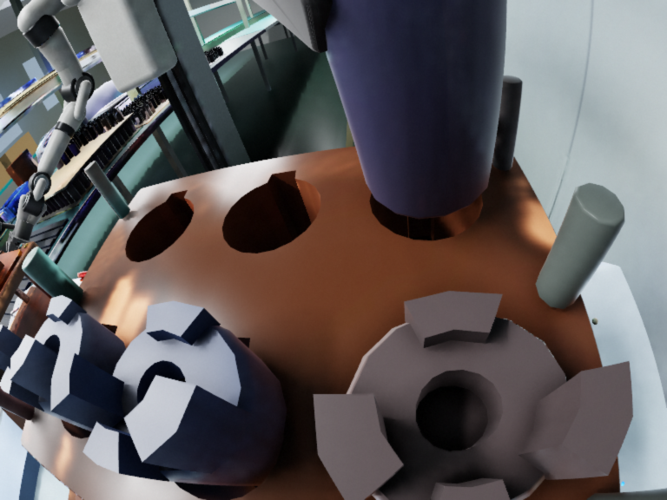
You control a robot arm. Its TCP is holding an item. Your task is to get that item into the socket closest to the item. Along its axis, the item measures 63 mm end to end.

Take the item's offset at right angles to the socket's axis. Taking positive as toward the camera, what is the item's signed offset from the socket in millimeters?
+2.0 mm
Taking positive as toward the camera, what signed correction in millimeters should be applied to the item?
-2.0 mm
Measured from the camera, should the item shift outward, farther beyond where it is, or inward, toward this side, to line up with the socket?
Outward
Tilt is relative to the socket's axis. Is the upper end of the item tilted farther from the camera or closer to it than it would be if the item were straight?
closer
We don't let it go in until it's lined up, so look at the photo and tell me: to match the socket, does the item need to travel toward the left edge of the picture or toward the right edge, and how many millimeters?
Toward the left edge, 0.7 mm
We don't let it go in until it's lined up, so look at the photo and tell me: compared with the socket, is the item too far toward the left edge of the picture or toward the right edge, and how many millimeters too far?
Toward the right edge, 0.7 mm
